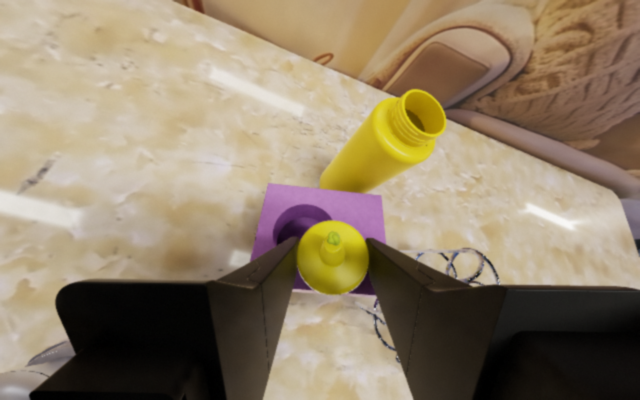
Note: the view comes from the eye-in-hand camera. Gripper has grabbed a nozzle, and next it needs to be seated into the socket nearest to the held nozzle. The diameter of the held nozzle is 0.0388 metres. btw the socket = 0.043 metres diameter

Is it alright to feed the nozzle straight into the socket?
No. Tilt the nozzle's rear end 8° right, pivoting on its leading end. Move the nozzle 16.2 mm left and 19.1 mm up in the image. Then guide it straight in.
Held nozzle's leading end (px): (332, 259)
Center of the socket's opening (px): (305, 232)
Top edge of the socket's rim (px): (306, 204)
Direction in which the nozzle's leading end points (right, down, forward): [0.05, 0.45, 0.89]
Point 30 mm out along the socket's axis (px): (306, 215)
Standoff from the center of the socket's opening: 11.0 mm
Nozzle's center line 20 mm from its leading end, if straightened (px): (338, 251)
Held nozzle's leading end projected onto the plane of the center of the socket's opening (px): (329, 262)
